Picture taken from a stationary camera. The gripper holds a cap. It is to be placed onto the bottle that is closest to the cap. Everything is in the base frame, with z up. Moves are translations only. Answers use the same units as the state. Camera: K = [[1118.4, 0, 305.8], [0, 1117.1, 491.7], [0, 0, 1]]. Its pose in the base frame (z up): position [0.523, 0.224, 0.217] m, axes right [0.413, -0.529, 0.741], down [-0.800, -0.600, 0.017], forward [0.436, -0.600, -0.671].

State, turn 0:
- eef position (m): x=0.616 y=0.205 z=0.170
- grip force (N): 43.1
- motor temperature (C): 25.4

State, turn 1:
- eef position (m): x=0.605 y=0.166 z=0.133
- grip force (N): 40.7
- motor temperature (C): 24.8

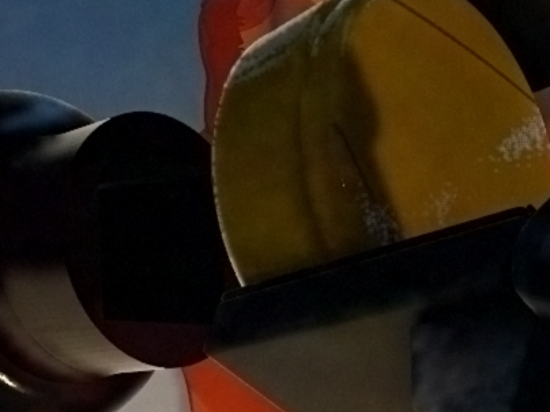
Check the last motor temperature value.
24.8 C
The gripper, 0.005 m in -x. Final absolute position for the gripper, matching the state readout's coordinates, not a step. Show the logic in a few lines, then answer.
Now at x=0.605 y=0.166 z=0.133
Move by x=-0.005 y=0.000 z=0.000
x: 0.605 - 0.005 = 0.600
y: 0.166 + 0.000 = 0.166
z: 0.133 + 0.000 = 0.133
So: x=0.600 y=0.166 z=0.133
